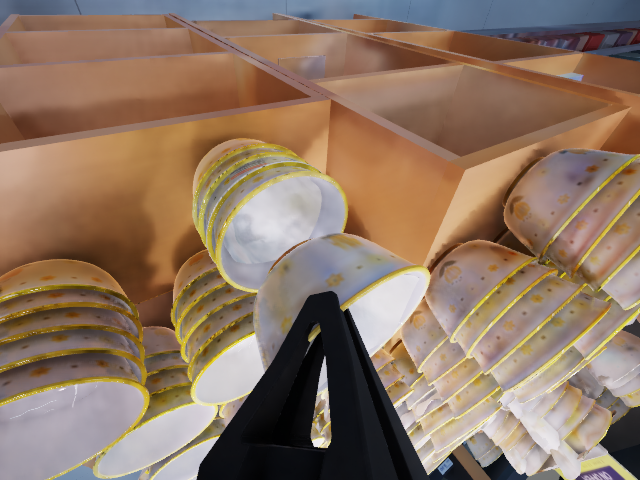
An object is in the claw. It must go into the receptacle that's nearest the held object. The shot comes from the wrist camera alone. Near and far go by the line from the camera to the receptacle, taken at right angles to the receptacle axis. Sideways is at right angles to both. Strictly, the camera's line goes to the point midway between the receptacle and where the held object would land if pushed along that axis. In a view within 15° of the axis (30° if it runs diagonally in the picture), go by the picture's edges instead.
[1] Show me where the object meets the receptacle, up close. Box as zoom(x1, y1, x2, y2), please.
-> zoom(80, 110, 380, 410)
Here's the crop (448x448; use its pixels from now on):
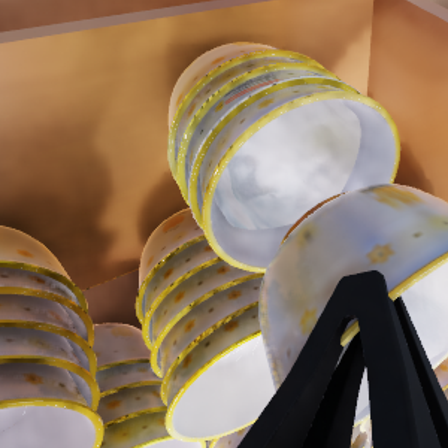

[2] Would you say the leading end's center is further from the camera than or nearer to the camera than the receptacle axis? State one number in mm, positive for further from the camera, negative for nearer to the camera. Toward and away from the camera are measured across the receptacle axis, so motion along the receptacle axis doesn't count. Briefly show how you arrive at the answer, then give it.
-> Leading end at [330, 238], receptacle at [313, 193]
Gap along the axis ≈ 34.1 mm
Pushed straight in, it lands at [298, 197]
Its miss has a component of 6.2 px nearer to the camera
Scale that way ≈ 1.2 px/mm
Offset = 6.2 / 1.2 = 5.2 mm
So: -5.2

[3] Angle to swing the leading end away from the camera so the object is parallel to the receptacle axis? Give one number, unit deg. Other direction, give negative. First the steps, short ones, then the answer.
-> If it were straight, the object would be seen about 56° from end-on
It's seen about 59° from end-on
Its tail end leans 59 - 56 = 3° further from the camera, so its leading end points nearer to the camera
So: +3

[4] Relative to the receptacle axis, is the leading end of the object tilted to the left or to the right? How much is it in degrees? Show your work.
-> Leading end at [330, 238]
20 mm back along its center line: [352, 267]
If it were straight, that would be at [351, 266]
The difference has a component of 0.5 px to the right
At about 2.16 px/mm, that's 0.5 / 2.16 = 0.2 mm
Its tail end leans asin(0.2 / 20) = 1° that way, so its leading end points to the left
So: Left, 1°
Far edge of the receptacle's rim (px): [347, 237]
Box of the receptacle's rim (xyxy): [211, 99, 396, 268]
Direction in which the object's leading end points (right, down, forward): [-0.57, -0.61, 0.55]
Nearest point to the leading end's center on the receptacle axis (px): [346, 233]
